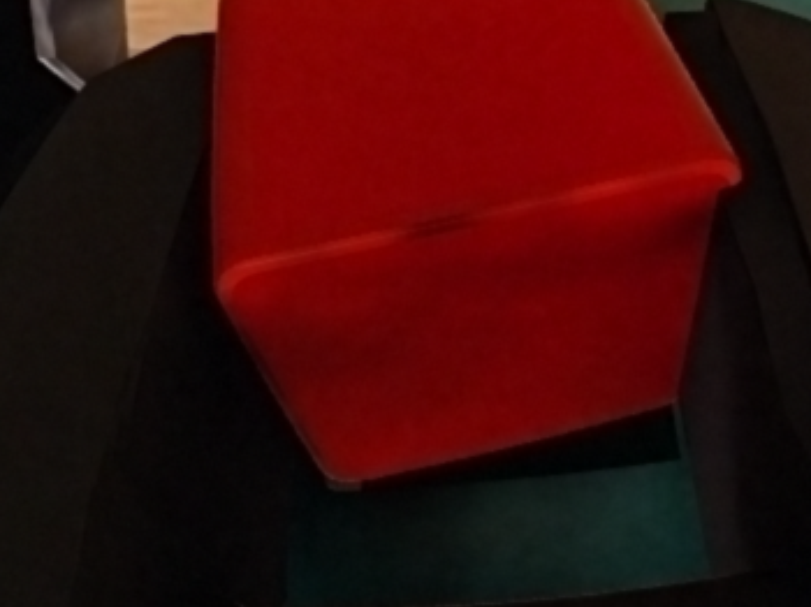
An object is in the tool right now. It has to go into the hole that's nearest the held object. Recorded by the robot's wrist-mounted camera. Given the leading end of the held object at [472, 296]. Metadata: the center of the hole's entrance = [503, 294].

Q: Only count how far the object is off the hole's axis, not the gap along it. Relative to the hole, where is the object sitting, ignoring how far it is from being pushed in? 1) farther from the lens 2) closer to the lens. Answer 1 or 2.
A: 2

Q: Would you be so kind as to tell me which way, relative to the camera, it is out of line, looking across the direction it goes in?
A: Toward the camera

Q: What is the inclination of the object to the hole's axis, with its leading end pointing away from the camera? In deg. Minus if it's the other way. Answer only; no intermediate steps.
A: -12

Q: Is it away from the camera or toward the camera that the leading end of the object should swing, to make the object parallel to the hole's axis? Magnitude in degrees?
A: away, 12°

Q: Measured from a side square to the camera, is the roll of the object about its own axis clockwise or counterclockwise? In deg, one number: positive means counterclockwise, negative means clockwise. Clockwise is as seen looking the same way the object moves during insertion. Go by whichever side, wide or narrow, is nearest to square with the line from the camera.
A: 5

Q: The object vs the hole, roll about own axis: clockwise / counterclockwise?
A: counterclockwise

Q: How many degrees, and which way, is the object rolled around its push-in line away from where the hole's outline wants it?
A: 9° counterclockwise.

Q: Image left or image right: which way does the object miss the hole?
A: Image left

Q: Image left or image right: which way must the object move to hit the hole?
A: Image right

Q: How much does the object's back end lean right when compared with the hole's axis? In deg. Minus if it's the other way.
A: 0

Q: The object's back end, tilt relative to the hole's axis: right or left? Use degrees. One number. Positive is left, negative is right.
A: 0

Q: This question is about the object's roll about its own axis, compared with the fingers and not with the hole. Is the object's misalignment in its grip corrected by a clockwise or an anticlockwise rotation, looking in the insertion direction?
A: Clockwise
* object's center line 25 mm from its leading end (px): [439, 77]
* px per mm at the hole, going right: 10.8
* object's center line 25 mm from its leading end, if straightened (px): [446, 137]
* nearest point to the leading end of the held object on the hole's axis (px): [501, 271]
